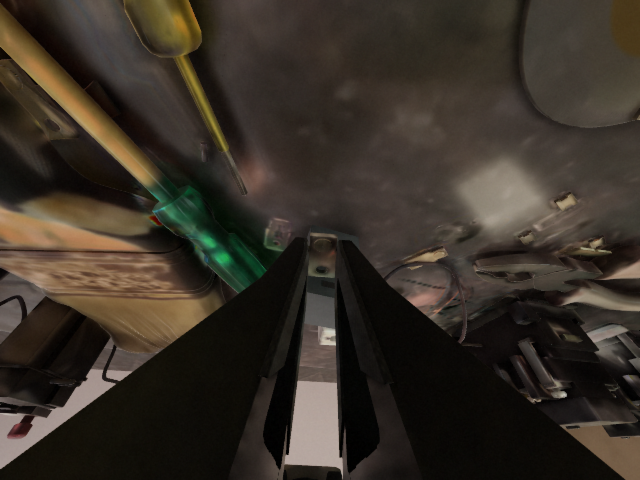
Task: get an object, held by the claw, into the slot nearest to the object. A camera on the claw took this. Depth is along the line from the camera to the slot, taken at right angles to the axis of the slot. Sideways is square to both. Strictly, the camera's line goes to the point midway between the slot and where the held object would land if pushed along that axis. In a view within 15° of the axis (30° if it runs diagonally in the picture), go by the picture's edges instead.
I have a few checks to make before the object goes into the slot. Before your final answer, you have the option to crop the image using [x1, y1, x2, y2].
[260, 220, 390, 350]
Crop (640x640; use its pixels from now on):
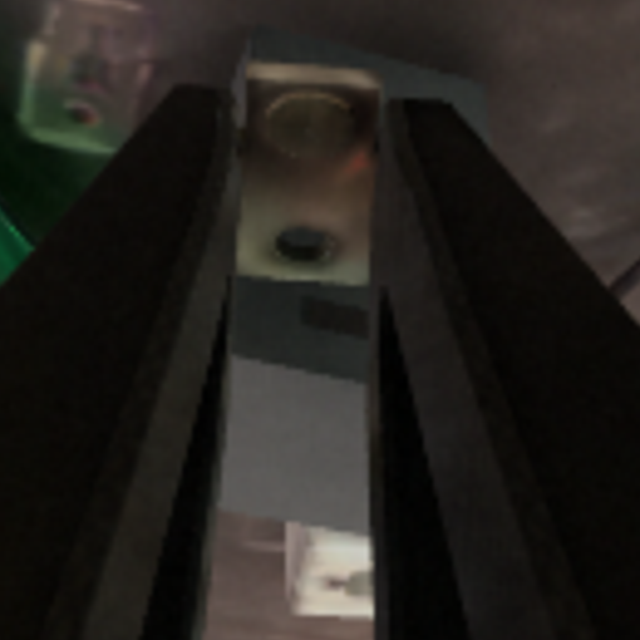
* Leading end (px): [300, 273]
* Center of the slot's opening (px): [379, 327]
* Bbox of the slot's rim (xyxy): [310, 298, 446, 355]
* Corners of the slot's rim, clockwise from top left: [311, 298], [444, 329], [446, 355], [310, 325]
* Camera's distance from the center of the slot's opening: 10.9 cm
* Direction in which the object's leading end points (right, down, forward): [-0.04, 0.69, 0.72]
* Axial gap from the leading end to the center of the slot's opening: 5.9 mm
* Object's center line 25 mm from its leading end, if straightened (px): [401, 88]

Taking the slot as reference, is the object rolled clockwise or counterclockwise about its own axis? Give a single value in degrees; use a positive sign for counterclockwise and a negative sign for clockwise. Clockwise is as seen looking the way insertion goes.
0

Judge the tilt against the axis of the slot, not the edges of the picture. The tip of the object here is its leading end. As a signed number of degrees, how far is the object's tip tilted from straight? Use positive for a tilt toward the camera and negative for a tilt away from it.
-8°

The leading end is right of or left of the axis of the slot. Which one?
Left

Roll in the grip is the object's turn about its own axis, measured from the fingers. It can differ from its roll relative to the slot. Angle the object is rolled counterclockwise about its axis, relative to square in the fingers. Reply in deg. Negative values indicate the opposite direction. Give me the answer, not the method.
-2
